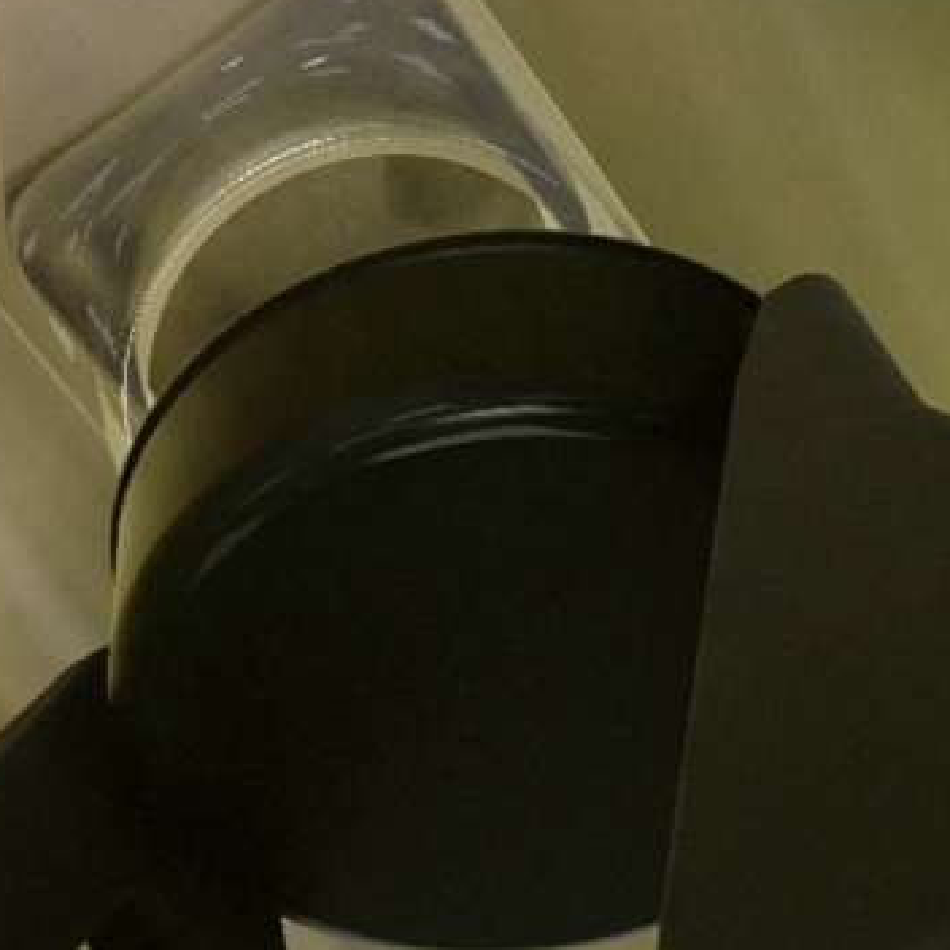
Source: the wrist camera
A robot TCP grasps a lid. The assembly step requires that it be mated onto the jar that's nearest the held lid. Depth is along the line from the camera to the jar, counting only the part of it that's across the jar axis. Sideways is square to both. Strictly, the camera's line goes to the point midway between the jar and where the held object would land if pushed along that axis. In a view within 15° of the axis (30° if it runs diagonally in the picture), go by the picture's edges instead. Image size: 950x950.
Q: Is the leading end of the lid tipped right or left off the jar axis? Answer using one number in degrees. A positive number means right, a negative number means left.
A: 13

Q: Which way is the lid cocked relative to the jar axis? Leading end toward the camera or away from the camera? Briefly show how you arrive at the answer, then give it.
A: Leading end at (498,544)
10 mm back along its center line: (513,669)
If it were straight, that would be at (540,626)
The difference has a component of 31.3 px away from the camera
At about 16.09 px/mm, that's 31.3 / 16.09 = 1.9 mm
Its rear end leans asin(1.9 / 10) = 11° that way, so its leading end points toward the camera
So: Toward

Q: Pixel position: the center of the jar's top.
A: (386,386)

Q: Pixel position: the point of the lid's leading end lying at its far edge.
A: (629,777)

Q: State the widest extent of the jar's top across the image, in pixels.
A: 565

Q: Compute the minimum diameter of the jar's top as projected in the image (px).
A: 509

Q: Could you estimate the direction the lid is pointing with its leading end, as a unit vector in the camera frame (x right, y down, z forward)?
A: [-0.07, -0.63, 0.77]

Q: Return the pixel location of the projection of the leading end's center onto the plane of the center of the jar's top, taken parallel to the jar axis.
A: (413,376)
